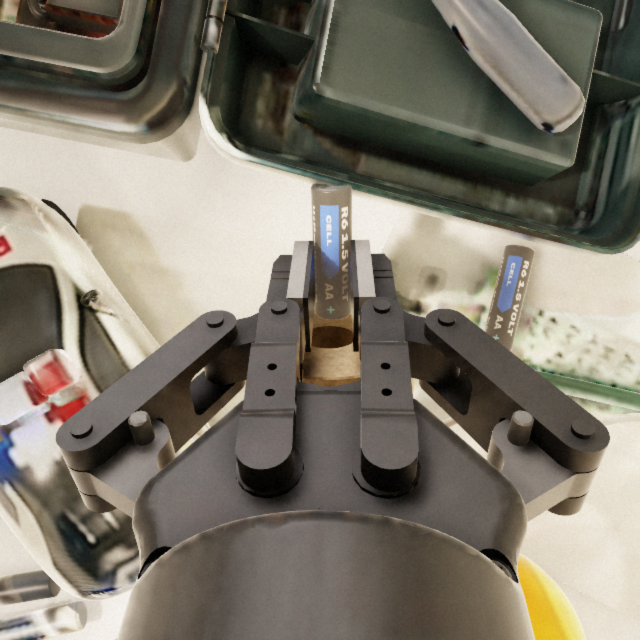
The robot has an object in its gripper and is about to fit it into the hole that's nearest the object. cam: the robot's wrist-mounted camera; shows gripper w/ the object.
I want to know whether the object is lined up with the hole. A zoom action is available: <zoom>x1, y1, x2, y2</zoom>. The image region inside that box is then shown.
<zoom>220, 160, 430, 370</zoom>
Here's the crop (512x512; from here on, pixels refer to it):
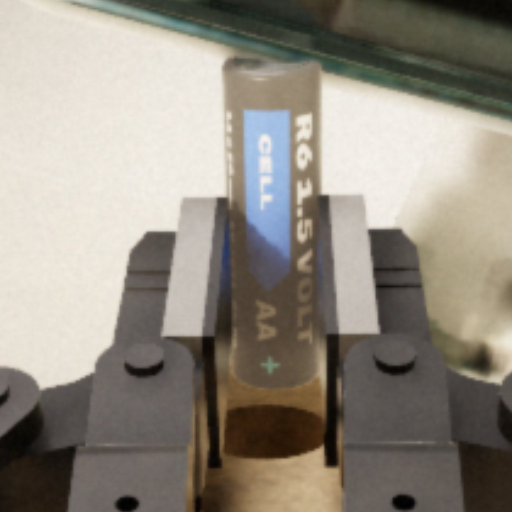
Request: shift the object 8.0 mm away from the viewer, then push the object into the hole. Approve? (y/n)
No. That move goes the wrong way. Swing the object's tail end 4 degrees away from the viewer, pivoting on its leading end. Shift the object 8.0 mm toward the viewer. Then slide it straight in.
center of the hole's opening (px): (265, 431)
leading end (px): (276, 377)
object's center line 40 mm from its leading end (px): (272, 125)
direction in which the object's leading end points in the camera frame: [0.02, 0.89, 0.45]
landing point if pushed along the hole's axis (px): (276, 409)
